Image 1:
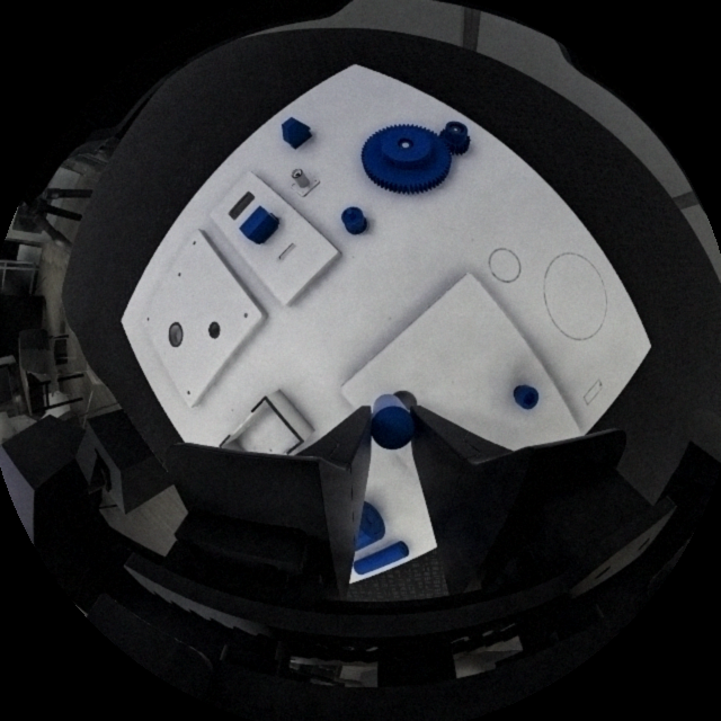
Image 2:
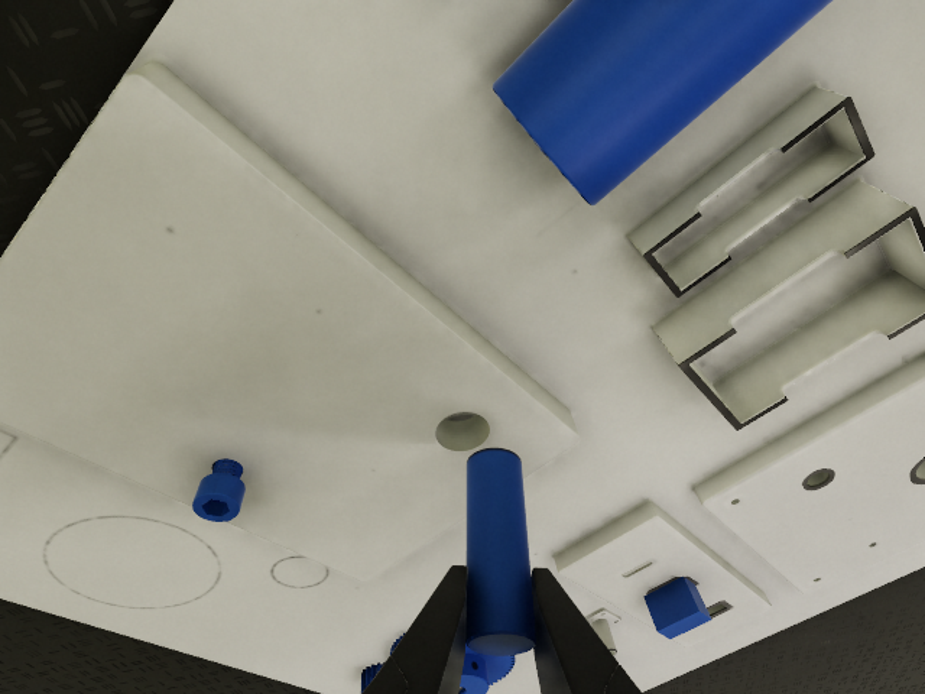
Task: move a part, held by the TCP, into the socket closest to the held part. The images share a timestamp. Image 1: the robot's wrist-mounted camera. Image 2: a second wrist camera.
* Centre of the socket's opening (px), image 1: (402, 404)
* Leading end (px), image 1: (387, 408)
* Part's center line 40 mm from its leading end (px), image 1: (391, 423)
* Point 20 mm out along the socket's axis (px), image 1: (402, 414)
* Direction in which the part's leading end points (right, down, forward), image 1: [0.07, 0.04, 1.00]
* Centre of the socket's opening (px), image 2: (462, 432)
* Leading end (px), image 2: (493, 462)
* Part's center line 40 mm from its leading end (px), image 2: (499, 603)
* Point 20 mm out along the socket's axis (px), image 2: (470, 483)
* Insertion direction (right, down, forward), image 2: [-0.10, -0.59, 0.80]
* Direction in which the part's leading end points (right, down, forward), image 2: [0.01, -0.70, 0.71]
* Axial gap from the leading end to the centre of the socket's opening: 0.0124 m
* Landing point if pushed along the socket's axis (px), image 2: (487, 432)
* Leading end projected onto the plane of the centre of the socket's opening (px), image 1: (389, 402)
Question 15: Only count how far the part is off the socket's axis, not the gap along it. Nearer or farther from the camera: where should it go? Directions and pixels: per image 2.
nearer
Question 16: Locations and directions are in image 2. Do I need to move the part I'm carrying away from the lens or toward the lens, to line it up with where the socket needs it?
I need to move it toward the lens.
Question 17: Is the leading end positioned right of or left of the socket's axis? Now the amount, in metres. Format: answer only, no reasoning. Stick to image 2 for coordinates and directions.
Right, 0.0078 m
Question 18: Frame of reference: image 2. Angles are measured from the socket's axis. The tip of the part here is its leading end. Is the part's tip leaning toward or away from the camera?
It's leaning toward the camera.
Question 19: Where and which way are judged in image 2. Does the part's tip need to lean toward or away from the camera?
It needs to lean away from the camera.
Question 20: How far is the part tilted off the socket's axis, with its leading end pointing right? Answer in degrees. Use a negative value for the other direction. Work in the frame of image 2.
7.3
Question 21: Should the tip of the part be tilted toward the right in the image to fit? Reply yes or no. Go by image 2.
no
